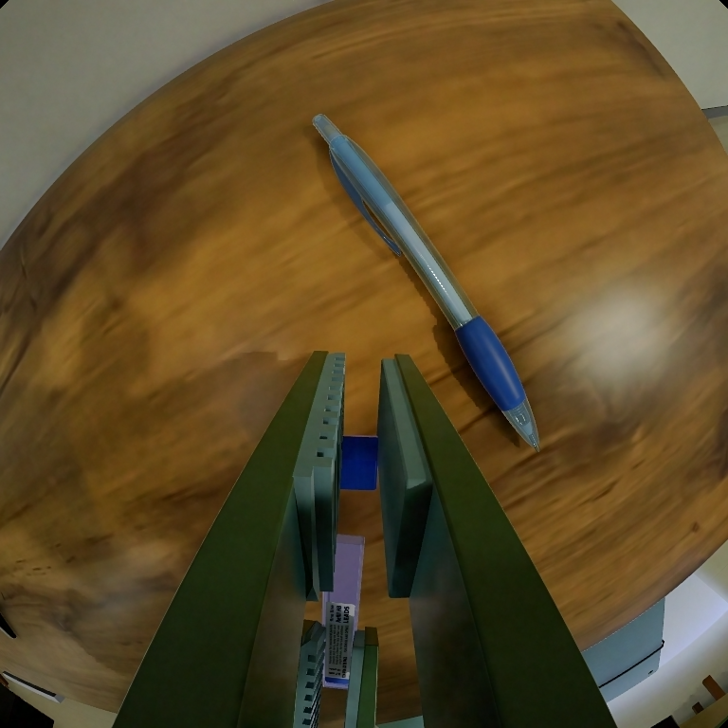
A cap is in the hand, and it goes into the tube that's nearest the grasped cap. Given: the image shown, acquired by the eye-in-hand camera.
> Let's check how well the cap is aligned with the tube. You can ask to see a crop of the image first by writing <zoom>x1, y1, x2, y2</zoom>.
<zoom>260, 420, 430, 590</zoom>
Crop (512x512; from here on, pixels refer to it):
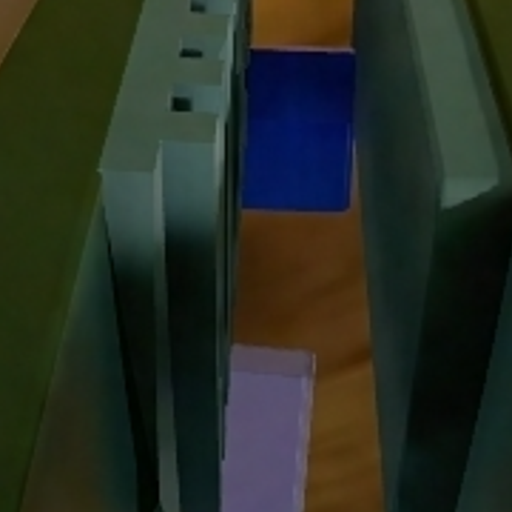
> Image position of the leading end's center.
[290, 206]
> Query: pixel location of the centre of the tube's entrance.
[253, 359]
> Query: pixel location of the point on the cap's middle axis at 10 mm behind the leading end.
[295, 82]
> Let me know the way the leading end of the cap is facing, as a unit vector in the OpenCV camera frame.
[-0.04, 0.99, -0.12]
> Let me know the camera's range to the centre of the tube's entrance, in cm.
9.5 cm
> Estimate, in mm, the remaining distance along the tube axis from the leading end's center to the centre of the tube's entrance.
16.6 mm
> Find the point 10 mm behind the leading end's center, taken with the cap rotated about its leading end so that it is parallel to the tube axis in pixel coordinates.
[298, 88]
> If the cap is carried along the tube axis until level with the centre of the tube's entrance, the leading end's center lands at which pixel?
[279, 378]
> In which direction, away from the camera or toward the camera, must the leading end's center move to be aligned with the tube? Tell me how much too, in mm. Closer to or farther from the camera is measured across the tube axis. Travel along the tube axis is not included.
away, 2.8 mm
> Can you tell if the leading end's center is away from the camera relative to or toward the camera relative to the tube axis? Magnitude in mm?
toward, 2.8 mm
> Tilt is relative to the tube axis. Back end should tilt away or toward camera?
toward
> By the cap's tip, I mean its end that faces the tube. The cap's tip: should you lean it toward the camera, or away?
away
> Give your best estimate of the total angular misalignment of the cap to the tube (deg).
11°
